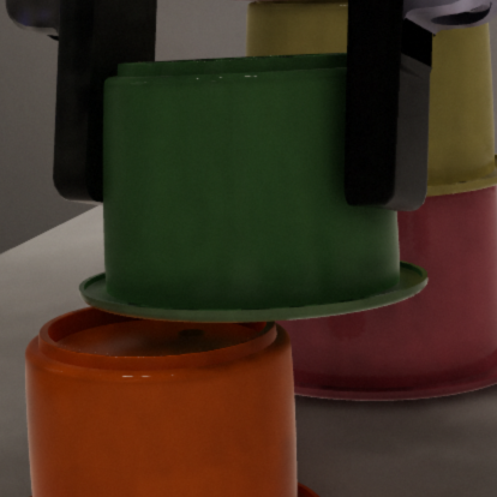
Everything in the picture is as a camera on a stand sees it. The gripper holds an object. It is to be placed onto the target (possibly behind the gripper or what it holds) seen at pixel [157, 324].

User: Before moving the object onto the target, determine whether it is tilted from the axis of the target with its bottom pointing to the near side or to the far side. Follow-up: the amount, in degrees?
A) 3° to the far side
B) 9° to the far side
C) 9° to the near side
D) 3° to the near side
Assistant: D
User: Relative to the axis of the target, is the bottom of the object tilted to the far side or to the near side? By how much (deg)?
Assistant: Near side, 3°
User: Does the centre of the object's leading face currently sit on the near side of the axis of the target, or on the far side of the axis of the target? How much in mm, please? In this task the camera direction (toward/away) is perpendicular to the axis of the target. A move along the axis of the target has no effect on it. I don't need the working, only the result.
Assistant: Far side, 6.1 mm
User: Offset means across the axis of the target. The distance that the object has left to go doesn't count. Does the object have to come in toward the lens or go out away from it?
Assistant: in
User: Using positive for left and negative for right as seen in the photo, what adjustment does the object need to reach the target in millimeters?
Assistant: +15.2 mm
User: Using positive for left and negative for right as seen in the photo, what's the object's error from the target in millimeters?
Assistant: -15.2 mm
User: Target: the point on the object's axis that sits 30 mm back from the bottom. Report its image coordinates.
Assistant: [244, 102]
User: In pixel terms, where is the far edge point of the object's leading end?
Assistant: [246, 264]
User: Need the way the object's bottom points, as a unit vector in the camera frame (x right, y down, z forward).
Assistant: [0.05, 1.00, 0.07]
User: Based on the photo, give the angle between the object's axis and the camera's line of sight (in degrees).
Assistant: 80°
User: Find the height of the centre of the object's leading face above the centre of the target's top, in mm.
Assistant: 3.3 mm
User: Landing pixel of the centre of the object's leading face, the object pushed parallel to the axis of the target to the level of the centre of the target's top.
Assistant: [253, 311]
